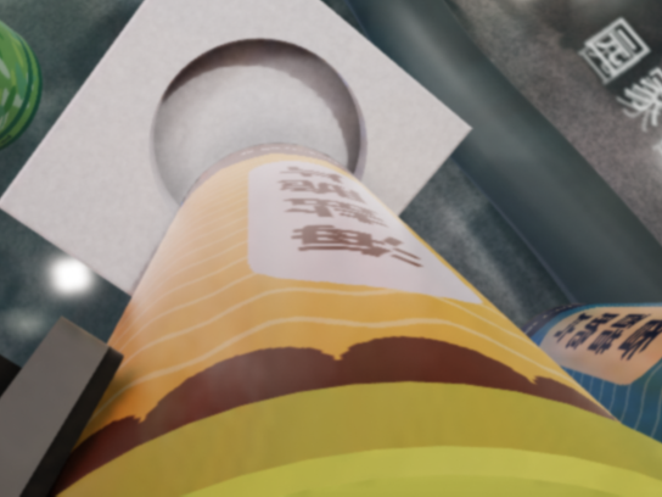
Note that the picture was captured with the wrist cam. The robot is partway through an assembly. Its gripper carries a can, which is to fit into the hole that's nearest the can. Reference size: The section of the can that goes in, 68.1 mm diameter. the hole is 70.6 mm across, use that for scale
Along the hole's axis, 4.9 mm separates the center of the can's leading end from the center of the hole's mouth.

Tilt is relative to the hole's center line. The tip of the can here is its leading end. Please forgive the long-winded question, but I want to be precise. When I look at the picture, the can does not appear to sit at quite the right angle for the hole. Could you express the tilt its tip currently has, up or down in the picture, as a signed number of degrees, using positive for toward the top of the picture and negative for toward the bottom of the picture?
-6°

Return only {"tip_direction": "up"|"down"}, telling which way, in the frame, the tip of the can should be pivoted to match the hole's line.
{"tip_direction": "up"}

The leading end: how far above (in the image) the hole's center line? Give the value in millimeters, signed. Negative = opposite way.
-30.9

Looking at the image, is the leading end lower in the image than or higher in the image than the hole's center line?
lower

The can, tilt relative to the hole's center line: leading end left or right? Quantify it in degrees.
right, 1°

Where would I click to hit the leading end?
[276, 245]

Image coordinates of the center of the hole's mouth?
[259, 150]

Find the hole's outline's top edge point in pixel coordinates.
[257, 37]

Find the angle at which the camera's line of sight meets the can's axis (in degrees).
13°

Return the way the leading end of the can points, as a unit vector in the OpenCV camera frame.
[-0.07, -0.17, 0.98]

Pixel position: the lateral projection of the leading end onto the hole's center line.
[259, 153]

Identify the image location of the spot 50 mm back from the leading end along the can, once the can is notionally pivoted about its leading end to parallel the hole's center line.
[287, 306]

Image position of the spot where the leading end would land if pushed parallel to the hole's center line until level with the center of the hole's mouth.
[276, 240]
